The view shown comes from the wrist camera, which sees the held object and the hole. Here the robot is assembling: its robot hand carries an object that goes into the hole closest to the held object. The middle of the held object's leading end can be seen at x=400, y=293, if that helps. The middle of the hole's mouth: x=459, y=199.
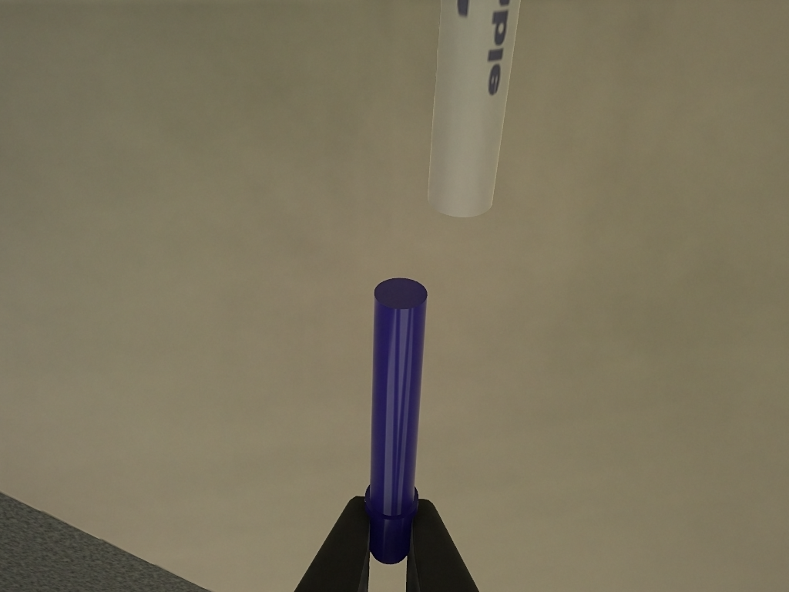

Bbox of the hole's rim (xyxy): [432, 185, 487, 214]
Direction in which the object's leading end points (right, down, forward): [0.03, -0.80, -0.59]
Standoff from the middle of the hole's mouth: 3 mm
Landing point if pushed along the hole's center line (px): x=401, y=270
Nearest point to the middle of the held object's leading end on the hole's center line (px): x=457, y=220
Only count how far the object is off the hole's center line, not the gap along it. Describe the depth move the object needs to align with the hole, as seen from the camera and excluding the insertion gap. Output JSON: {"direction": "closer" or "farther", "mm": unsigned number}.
{"direction": "farther", "mm": 15}
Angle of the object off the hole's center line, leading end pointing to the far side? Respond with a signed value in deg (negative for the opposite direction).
4
